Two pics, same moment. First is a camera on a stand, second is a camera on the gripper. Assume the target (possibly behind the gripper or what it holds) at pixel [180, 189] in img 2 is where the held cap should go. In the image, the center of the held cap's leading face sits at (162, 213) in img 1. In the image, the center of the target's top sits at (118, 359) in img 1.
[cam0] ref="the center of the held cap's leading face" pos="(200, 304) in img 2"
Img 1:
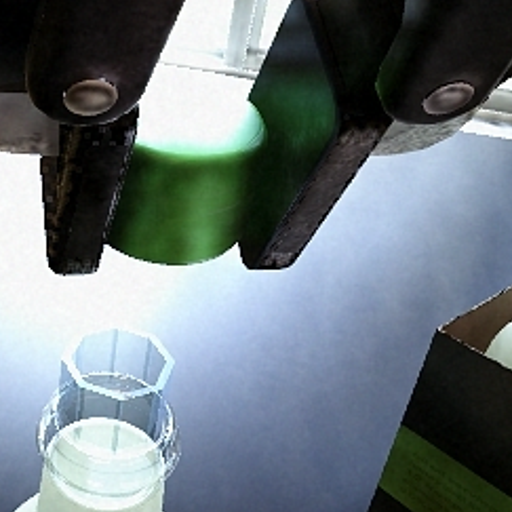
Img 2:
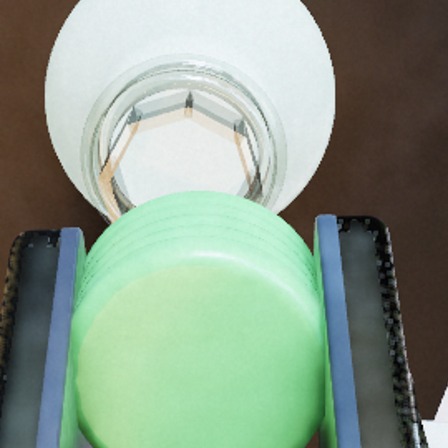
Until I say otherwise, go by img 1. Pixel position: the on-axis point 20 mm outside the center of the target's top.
(129, 269)
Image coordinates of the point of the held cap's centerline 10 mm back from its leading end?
(172, 159)
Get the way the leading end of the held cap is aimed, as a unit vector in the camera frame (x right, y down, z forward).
[-0.09, 0.77, 0.63]
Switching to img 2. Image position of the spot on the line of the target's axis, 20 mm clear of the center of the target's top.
(175, 228)
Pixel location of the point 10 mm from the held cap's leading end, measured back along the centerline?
(199, 344)
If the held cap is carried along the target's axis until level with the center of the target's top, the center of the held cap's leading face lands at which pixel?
(203, 225)
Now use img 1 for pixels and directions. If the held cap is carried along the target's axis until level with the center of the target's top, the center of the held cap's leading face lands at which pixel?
(138, 377)
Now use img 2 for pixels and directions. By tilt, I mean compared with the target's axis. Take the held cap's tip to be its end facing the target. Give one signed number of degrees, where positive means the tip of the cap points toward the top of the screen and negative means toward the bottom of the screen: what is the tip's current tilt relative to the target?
6
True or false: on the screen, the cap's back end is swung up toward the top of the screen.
False
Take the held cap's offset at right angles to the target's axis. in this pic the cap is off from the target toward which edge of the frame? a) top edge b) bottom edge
b
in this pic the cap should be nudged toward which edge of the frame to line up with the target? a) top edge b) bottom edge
a
